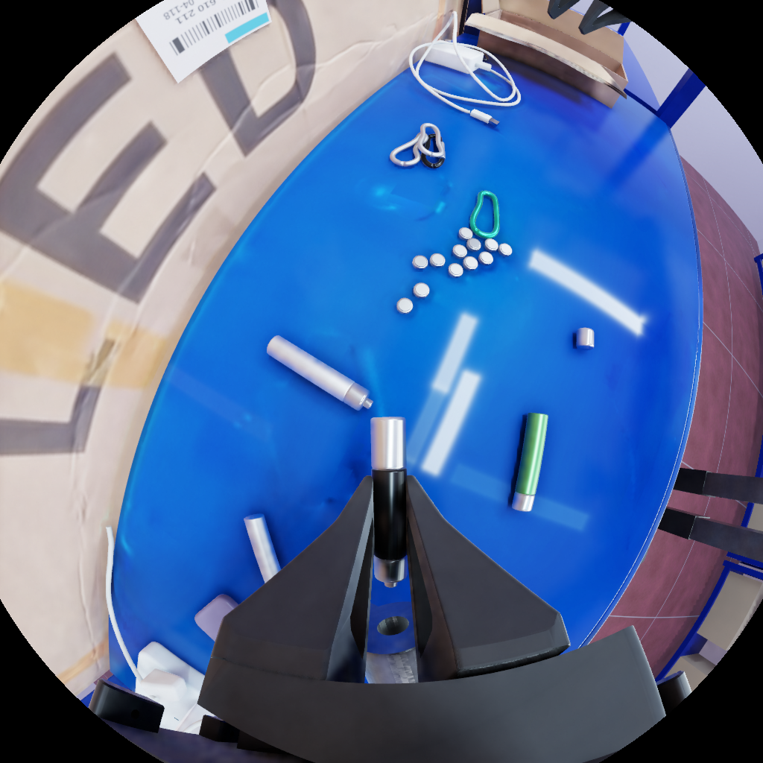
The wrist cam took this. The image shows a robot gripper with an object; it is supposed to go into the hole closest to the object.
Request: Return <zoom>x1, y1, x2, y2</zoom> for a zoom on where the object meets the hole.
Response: <zoom>270, 470, 480, 680</zoom>
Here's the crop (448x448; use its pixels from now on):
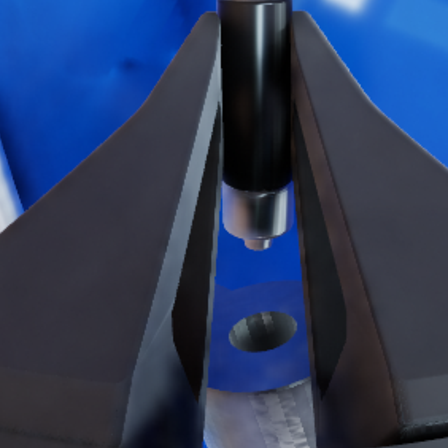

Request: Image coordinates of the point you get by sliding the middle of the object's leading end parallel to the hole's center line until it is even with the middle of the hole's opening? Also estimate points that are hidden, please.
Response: (283,332)

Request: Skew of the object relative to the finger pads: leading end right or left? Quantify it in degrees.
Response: 0°

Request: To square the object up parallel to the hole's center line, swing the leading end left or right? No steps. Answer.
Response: right

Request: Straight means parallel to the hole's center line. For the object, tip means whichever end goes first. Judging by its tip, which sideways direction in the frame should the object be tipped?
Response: Right

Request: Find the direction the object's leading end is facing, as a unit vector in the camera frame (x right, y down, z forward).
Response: [0.02, 0.99, -0.14]

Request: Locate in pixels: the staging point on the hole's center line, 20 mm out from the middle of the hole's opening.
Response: (239,253)

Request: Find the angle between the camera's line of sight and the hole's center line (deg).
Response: 52°

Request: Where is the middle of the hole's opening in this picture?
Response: (262,331)

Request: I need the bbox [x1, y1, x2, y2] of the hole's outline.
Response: [228, 311, 296, 352]

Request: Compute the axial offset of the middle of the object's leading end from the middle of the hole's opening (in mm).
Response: 22 mm

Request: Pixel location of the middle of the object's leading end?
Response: (258,244)
